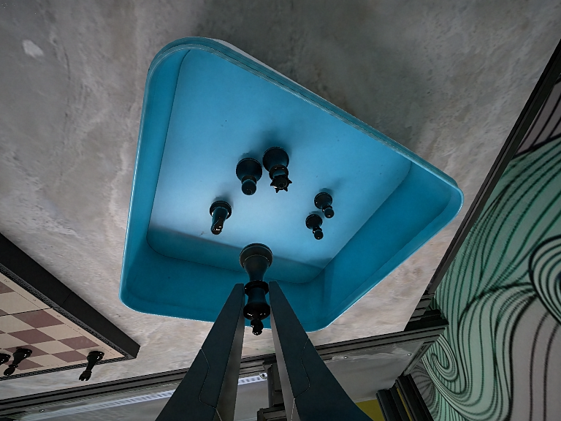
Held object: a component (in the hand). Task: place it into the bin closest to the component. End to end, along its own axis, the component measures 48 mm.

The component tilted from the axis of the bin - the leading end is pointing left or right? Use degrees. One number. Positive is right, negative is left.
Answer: 0

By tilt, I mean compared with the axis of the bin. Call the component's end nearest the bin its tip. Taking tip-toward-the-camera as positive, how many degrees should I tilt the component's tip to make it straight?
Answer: 5 degrees

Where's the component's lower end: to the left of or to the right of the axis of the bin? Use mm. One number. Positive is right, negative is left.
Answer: -15.0

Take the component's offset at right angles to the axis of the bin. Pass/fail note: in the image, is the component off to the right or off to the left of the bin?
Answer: Off to the left

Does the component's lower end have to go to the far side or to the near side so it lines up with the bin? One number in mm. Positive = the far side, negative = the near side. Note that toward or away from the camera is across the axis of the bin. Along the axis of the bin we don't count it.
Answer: 11.4

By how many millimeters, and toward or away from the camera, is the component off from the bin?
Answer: 11.4 mm toward the camera.
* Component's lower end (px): x=256, y=254
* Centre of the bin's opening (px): x=280, y=260
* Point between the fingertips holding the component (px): x=255, y=288
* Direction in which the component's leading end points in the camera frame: [-0.10, -0.53, 0.84]
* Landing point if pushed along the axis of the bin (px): x=256, y=250
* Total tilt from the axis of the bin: 5°
